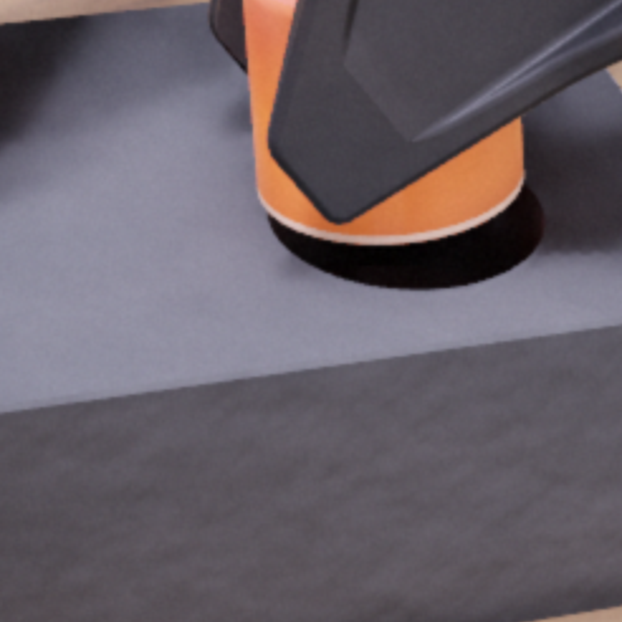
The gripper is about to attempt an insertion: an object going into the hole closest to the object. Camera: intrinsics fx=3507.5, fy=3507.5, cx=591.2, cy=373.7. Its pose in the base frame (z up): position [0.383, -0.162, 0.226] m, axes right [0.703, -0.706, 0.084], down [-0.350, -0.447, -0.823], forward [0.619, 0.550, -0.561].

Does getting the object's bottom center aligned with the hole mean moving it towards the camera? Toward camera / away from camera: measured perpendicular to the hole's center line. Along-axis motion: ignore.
Yes

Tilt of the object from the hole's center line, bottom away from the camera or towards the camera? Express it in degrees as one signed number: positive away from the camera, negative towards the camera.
-3

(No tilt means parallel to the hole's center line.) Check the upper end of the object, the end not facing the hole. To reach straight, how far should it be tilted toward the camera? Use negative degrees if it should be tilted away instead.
3°

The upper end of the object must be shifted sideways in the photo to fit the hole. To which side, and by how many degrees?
Right, 6°

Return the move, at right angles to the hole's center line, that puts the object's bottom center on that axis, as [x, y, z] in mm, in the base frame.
[-0.9, -3.4, 0.0]

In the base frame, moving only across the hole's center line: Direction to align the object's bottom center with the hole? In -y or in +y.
-y

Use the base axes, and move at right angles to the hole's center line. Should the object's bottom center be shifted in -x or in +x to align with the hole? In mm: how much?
-x, 0.9 mm

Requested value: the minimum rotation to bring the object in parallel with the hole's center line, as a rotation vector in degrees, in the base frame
[7, 2, 0]

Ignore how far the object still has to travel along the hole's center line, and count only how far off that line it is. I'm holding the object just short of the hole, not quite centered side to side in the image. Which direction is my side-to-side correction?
Rightward.

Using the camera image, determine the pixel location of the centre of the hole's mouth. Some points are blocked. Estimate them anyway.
(406,213)

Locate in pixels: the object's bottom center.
(390,181)

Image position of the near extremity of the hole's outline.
(401,289)

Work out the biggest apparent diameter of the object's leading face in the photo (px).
266 px

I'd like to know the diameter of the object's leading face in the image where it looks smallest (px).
125 px

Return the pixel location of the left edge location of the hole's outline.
(266,204)

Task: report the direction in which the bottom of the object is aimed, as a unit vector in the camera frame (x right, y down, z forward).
[0.03, 0.85, 0.52]

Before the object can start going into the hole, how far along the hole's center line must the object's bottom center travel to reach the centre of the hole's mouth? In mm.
1.9 mm

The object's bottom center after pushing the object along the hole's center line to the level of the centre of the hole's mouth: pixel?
(389,196)

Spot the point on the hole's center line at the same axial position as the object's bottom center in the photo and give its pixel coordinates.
(407,197)
